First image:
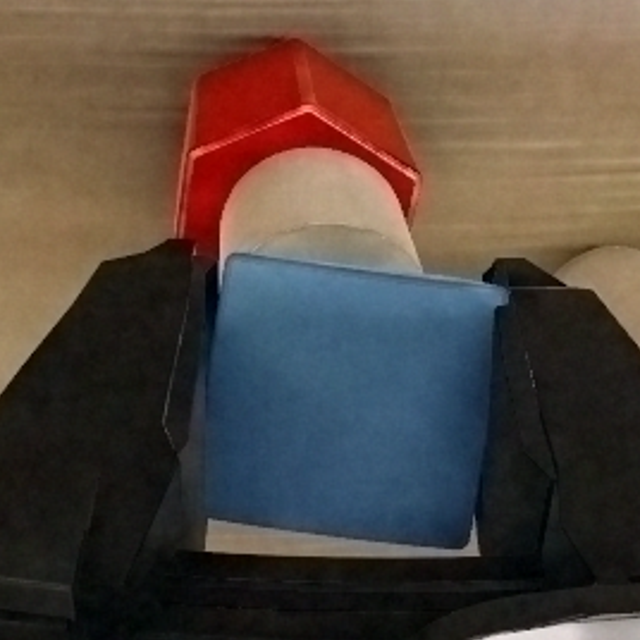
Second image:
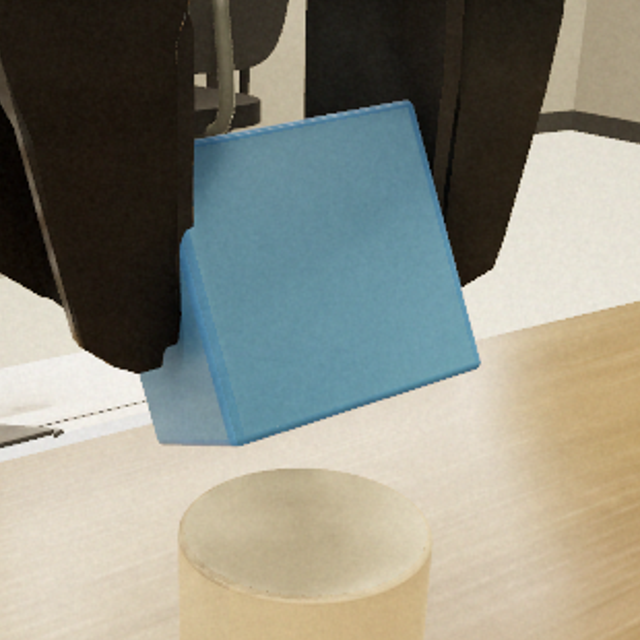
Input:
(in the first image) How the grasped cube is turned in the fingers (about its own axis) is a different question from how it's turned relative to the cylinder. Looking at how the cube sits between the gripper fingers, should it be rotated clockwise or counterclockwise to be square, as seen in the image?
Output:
Counterclockwise

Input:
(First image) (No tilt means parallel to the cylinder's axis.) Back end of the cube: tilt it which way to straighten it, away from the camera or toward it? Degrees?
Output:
Away from the camera, 26°
